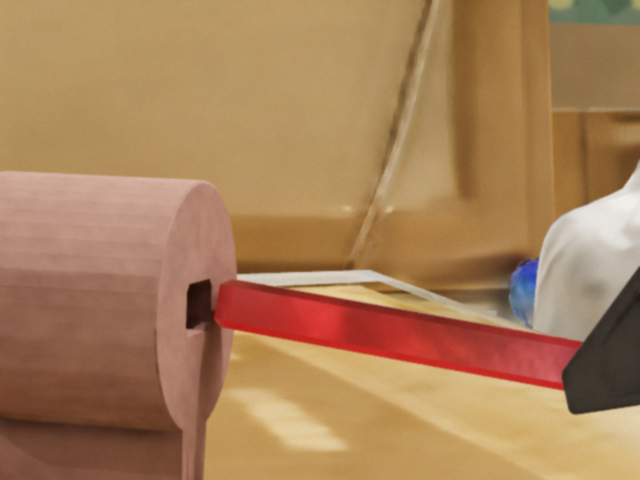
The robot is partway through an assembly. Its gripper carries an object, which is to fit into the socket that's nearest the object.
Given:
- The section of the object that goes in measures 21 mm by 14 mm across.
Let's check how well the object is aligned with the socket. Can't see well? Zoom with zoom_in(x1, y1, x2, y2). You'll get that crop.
zoom_in(130, 100, 510, 480)
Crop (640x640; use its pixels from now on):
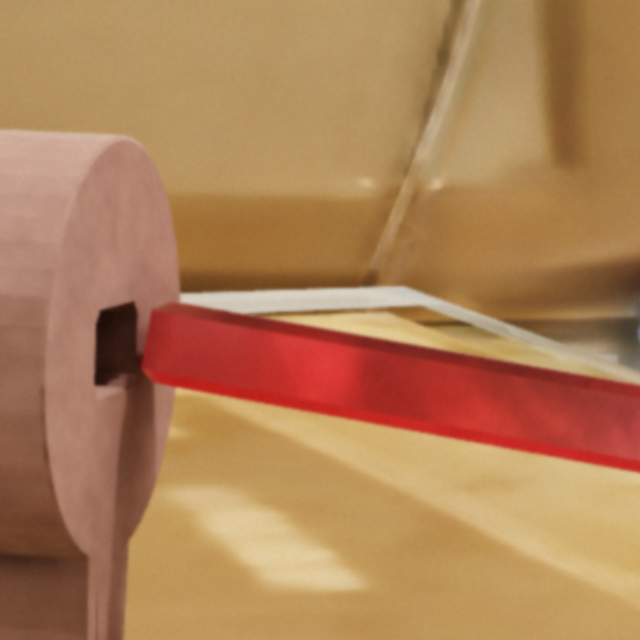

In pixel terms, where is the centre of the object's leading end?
[155, 339]

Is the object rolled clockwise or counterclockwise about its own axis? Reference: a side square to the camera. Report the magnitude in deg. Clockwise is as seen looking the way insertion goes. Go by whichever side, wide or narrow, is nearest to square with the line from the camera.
1° counterclockwise

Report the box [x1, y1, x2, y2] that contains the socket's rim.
[93, 300, 138, 400]

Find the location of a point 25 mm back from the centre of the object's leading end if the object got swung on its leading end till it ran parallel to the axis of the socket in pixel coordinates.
[296, 348]

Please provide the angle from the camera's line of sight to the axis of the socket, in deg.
72

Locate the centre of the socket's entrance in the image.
[116, 349]

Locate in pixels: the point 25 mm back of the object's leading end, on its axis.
[295, 365]

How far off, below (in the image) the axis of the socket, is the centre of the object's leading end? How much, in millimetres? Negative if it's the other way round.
-2.0

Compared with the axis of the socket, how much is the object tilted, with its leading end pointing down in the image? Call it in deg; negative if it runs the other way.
-6

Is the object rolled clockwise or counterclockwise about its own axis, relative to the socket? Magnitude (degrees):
7° clockwise

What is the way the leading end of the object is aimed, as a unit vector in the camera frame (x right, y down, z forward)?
[-0.96, -0.17, 0.24]

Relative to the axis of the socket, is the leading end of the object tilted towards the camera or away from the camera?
towards

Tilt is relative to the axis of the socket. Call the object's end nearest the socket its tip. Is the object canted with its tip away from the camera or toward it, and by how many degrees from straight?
Tip toward the camera, 2°

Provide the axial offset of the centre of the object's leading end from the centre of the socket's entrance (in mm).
2.3

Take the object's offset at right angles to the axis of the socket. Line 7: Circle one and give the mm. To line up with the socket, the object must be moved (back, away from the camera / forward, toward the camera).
Forward, toward the camera, 14.1 mm

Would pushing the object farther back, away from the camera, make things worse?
Yes

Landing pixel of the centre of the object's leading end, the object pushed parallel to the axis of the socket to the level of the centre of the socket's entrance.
[142, 339]

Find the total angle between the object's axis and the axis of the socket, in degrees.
7
